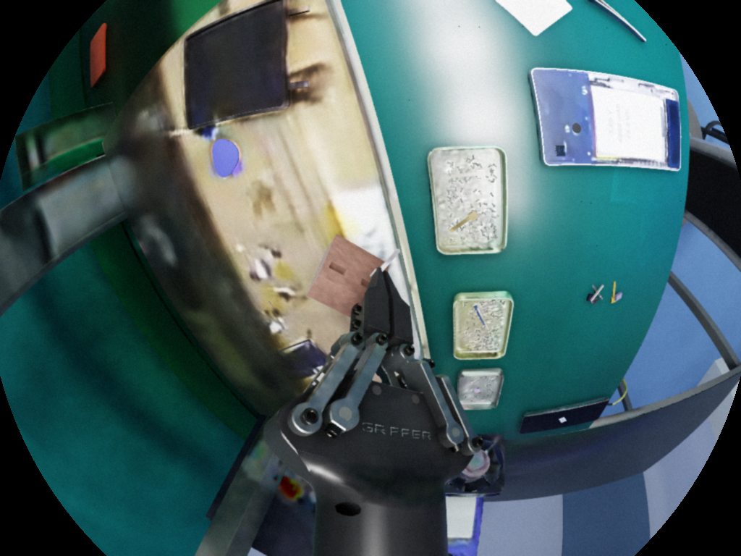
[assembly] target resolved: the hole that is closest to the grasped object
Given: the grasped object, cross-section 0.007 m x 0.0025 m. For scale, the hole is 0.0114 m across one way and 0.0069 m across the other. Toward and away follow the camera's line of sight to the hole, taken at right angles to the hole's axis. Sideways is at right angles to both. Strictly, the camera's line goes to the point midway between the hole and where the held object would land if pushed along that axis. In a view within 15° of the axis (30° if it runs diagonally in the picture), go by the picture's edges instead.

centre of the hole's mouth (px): (368, 285)
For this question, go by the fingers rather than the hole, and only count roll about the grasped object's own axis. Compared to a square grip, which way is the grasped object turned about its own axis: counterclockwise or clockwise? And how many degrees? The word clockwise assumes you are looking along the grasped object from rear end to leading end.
Hard to tell from this view: somewhere between 19 deg clockwise and 19 deg counterclockwise. A closer look or another angle would help.
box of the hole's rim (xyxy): [360, 278, 375, 292]
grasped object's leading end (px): (374, 278)
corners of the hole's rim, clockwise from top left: (362, 278), (375, 285), (375, 292), (360, 284)
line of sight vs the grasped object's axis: 56 deg
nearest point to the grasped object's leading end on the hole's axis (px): (371, 281)
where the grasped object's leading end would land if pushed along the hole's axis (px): (371, 281)
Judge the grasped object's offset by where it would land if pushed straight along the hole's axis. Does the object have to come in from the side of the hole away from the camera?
Yes
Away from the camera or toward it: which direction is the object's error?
Away from the camera.
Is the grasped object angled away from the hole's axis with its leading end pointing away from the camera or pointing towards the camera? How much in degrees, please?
towards, 2 deg
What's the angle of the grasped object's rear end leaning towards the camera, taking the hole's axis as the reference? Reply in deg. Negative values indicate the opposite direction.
-2
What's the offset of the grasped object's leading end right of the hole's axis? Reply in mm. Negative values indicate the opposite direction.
0.0
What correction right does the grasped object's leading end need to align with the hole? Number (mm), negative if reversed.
0.0
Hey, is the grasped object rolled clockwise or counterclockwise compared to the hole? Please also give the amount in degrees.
Can't tell exactly from this view: somewhere between 3 deg counterclockwise and 41 deg counterclockwise. I'd look again from closer, or from another side.
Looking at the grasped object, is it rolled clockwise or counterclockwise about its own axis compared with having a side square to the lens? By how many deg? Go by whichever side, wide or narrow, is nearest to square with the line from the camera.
Unclear from this view: probably between 17 deg counterclockwise and 55 deg counterclockwise. A closer look or another angle would help.
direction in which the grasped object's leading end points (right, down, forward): [-0.54, 0.63, 0.56]
